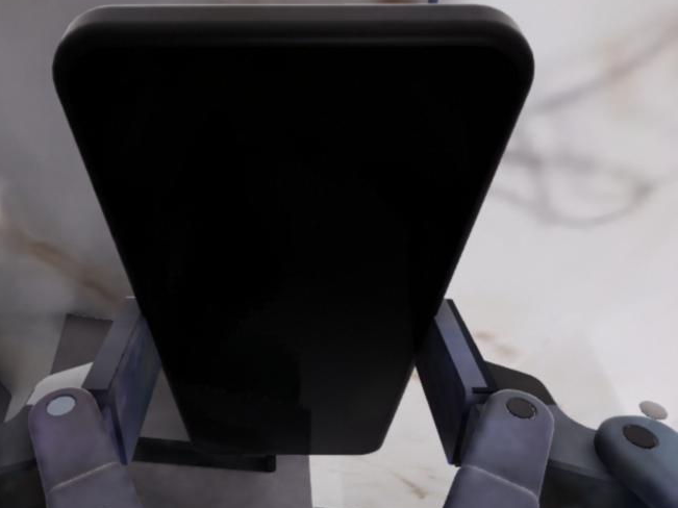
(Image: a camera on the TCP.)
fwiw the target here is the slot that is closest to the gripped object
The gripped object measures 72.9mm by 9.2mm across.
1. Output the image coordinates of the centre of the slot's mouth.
[193, 453]

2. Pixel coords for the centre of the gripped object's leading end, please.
[286, 445]

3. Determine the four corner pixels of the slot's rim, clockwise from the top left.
[104, 433], [275, 450], [276, 473], [99, 458]

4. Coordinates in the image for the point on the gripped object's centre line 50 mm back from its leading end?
[287, 390]

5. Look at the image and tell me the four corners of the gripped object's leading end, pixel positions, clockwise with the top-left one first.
[208, 433], [365, 434], [367, 456], [205, 455]

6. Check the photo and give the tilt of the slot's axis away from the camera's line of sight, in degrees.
21.9 degrees

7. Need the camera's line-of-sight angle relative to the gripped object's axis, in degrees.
19.5 degrees

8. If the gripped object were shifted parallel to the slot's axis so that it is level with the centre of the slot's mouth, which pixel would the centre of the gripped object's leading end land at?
[265, 465]

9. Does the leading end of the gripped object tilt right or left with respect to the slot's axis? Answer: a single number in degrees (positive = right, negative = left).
20.4

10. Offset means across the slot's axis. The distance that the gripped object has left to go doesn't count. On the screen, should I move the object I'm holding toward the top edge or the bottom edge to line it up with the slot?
top

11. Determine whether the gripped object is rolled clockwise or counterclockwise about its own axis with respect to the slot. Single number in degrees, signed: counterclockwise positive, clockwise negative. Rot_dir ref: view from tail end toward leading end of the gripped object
-2.1

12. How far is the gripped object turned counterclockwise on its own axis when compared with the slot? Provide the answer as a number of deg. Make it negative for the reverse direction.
-2.1

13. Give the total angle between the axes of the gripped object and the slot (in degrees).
20.4 degrees
